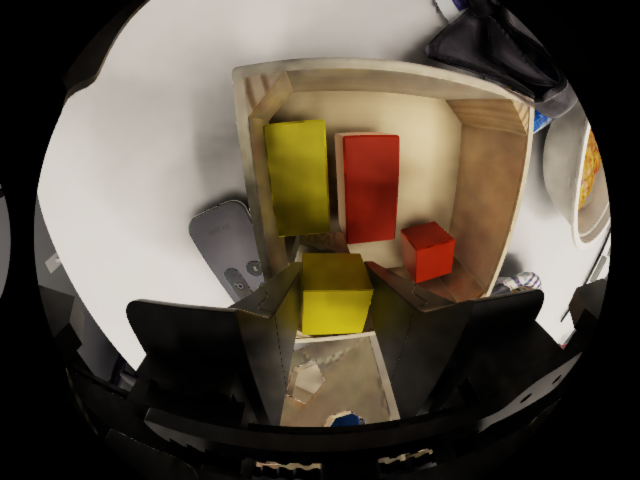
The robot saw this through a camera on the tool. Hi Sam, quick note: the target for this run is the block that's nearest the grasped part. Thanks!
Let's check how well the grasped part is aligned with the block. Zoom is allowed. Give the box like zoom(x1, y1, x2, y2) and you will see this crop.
zoom(240, 190, 390, 340)
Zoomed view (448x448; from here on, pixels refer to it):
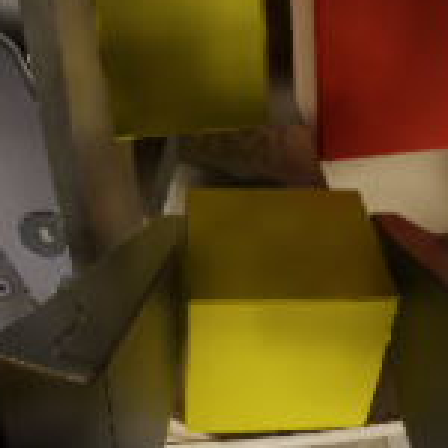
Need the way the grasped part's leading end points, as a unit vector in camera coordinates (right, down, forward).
[-0.08, -0.50, 0.86]
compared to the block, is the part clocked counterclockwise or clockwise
counterclockwise
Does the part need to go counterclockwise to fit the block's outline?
No
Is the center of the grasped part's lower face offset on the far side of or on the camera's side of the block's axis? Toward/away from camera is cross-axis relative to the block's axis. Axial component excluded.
Camera's side
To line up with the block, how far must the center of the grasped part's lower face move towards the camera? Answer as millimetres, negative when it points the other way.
-4
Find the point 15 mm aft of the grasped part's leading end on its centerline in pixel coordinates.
[277, 316]
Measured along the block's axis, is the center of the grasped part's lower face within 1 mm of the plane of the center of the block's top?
No
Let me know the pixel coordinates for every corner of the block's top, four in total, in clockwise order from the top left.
[177, 160], [333, 193], [284, 309], [143, 284]
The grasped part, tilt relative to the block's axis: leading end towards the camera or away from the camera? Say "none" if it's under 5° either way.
none
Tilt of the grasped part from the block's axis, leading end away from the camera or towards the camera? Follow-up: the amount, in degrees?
2° towards
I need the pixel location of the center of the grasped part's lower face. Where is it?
[266, 256]
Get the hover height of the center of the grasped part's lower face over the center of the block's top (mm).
11
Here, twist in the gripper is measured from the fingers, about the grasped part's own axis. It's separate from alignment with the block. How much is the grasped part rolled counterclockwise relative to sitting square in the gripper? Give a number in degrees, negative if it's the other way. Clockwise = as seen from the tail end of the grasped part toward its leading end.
-3
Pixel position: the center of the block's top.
[235, 241]
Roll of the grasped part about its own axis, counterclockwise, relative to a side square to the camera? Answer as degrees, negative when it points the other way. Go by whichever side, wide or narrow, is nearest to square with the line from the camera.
-13
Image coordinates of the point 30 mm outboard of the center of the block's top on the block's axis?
[247, 353]
